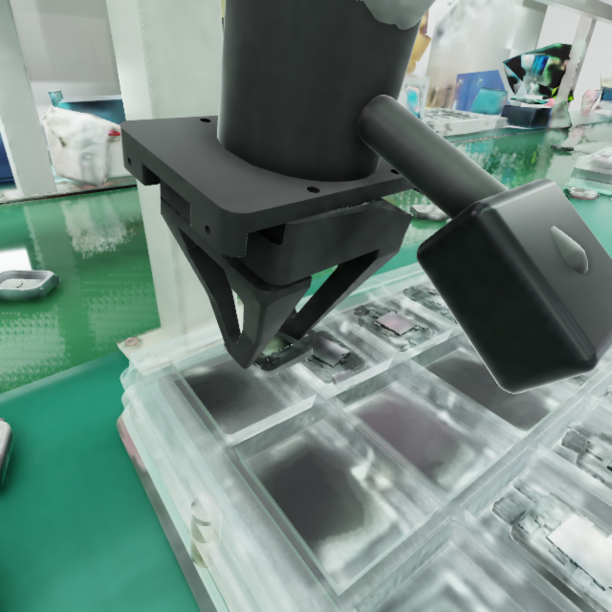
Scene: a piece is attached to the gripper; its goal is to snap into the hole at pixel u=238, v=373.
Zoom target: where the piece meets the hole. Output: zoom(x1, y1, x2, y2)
zoom(130, 210, 510, 590)
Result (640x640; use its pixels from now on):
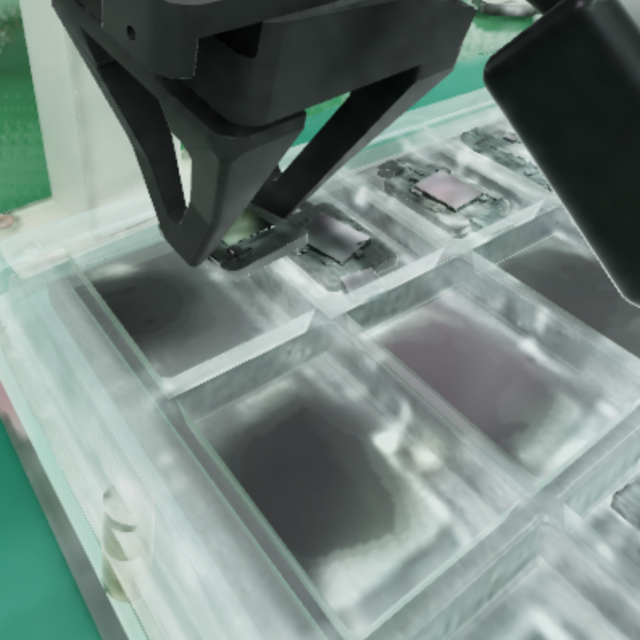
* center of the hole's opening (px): x=182, y=274
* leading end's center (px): x=232, y=237
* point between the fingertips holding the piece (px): x=225, y=231
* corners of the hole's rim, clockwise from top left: x=62, y=244, x=196, y=199, x=314, y=308, x=161, y=380
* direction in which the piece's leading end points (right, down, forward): [0.05, 0.91, 0.42]
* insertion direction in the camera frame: [-0.04, 0.87, 0.50]
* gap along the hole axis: 4.0 mm
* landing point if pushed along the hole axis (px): x=232, y=248
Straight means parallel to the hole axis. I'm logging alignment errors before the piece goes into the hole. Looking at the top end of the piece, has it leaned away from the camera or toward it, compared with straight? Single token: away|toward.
away
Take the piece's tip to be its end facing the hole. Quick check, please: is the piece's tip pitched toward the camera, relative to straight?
Yes
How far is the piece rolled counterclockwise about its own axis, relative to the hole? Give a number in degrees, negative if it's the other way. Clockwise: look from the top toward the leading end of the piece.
6
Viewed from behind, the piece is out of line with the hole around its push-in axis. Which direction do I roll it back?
Clockwise
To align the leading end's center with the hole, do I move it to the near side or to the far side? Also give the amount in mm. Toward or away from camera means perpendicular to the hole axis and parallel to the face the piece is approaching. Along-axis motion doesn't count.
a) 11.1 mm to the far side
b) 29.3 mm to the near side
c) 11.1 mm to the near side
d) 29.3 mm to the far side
c
